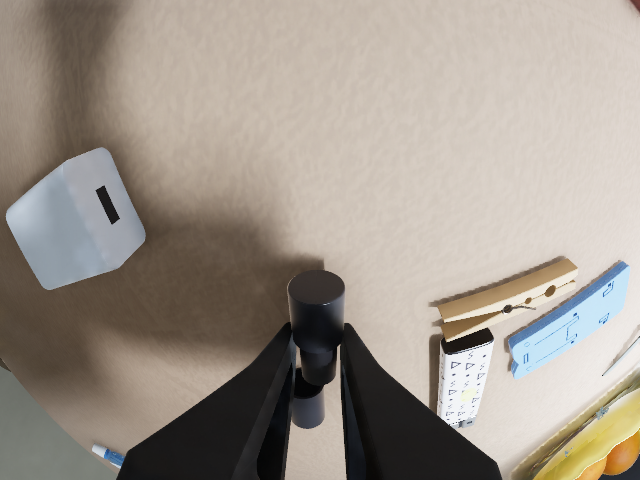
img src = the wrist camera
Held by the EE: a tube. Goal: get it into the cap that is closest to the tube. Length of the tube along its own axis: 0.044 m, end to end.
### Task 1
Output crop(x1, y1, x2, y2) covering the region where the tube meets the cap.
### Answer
crop(220, 270, 410, 460)
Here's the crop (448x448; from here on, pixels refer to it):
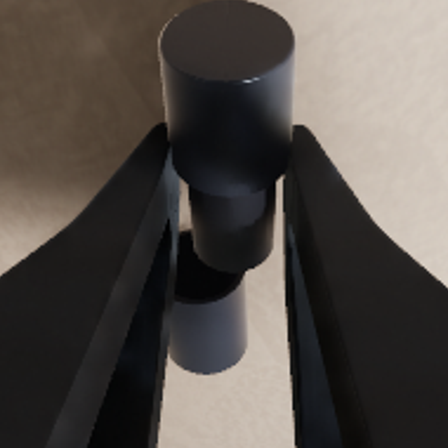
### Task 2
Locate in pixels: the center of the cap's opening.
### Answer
x=197, y=264
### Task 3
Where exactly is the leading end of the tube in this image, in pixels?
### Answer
x=233, y=239
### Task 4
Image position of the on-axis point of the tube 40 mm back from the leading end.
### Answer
x=228, y=57
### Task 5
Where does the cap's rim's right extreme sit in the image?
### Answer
x=240, y=261
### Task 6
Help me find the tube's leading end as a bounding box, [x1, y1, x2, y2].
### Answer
[192, 208, 274, 273]
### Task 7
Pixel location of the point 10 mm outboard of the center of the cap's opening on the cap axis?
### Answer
x=193, y=231
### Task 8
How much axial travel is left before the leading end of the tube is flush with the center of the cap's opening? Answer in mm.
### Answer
11.9 mm
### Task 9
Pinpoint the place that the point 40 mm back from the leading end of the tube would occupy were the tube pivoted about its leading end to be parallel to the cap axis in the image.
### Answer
x=224, y=53
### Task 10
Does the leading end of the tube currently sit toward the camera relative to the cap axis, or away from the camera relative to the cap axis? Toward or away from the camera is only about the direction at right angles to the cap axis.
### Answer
Toward
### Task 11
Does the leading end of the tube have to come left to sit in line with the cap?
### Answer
Yes
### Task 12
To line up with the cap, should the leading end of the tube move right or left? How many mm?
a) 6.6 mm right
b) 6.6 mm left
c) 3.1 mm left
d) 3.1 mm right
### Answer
b
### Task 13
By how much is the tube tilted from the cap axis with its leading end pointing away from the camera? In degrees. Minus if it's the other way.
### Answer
+1.5
